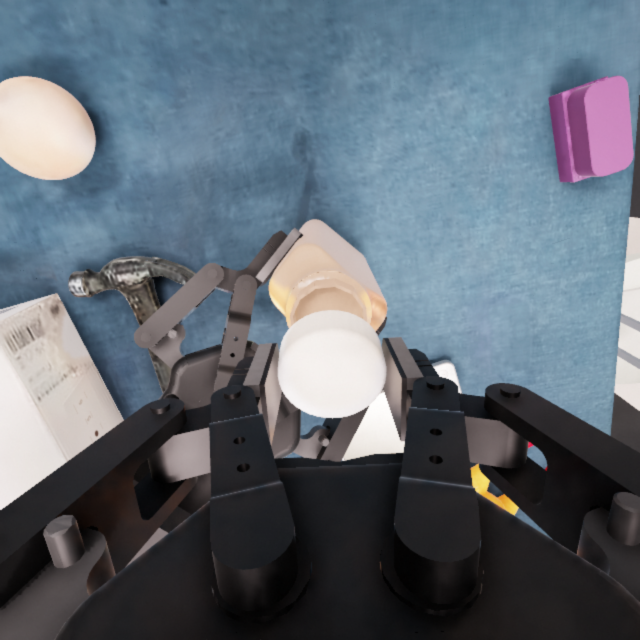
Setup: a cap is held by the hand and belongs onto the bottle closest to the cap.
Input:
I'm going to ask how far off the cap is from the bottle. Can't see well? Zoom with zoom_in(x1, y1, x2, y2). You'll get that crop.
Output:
zoom_in(230, 240, 420, 430)
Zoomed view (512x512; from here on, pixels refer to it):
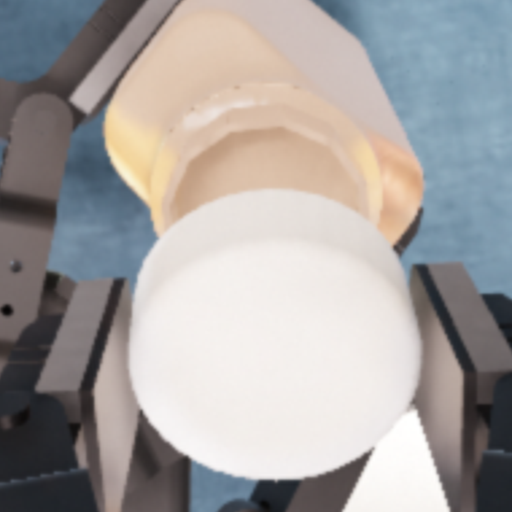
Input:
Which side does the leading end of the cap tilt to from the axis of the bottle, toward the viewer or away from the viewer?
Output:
Toward
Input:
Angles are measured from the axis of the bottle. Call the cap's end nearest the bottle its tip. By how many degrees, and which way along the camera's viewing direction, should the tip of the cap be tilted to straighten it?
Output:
10.5° away from the camera
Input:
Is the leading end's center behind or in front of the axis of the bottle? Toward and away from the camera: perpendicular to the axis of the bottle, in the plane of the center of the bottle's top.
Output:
Behind
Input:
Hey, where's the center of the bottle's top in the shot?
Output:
(266,219)
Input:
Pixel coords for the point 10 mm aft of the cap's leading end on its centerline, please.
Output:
(274,349)
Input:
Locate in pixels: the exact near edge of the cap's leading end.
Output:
(268,186)
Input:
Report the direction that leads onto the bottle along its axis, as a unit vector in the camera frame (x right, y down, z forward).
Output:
[0.01, -0.33, 0.94]
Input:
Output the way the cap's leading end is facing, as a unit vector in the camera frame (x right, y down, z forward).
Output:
[-0.01, -0.50, 0.87]
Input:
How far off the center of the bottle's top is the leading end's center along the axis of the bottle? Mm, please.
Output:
24.2 mm
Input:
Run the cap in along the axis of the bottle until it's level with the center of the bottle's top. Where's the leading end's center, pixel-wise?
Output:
(270,249)
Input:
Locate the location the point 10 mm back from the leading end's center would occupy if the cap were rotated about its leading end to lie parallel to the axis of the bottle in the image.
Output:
(273,338)
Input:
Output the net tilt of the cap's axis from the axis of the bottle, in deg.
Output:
10.5°
